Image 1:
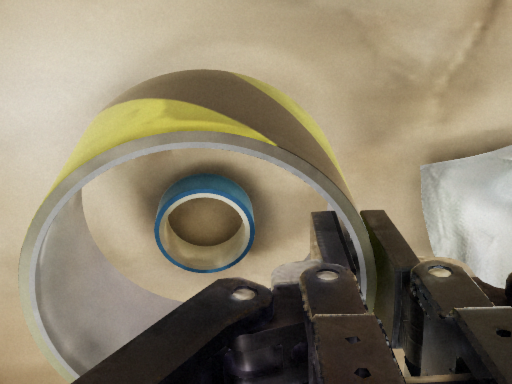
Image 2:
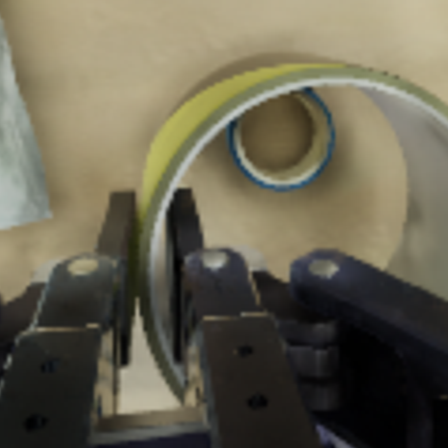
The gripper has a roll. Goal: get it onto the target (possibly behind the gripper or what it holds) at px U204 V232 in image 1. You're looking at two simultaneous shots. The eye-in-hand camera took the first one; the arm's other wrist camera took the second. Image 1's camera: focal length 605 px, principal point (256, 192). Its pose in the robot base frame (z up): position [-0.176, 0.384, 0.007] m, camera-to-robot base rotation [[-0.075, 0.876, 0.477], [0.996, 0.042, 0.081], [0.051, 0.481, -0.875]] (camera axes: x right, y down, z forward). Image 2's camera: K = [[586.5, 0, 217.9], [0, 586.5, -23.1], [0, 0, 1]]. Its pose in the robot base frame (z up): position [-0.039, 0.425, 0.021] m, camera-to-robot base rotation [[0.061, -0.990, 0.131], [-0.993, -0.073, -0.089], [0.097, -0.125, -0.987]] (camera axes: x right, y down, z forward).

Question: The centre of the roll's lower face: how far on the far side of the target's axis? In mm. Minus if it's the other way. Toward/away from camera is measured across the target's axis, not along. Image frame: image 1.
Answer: -16.0

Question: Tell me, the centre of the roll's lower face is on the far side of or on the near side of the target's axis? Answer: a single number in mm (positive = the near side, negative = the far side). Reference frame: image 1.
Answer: 16.0

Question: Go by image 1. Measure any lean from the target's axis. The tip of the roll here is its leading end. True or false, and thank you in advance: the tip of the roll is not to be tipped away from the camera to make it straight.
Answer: True

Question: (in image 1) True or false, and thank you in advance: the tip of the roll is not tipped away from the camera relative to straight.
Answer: False
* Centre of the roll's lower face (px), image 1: (206, 202)
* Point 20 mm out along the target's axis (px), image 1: (203, 267)
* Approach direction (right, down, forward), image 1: [-0.05, -0.48, 0.88]
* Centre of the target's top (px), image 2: (282, 135)
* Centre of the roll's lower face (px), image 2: (284, 192)
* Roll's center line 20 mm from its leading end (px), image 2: (300, 215)
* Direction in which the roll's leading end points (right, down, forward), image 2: [-0.10, 0.06, 0.99]
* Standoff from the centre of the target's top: 7.2 mm
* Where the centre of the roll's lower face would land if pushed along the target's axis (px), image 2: (279, 187)
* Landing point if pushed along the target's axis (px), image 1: (206, 191)
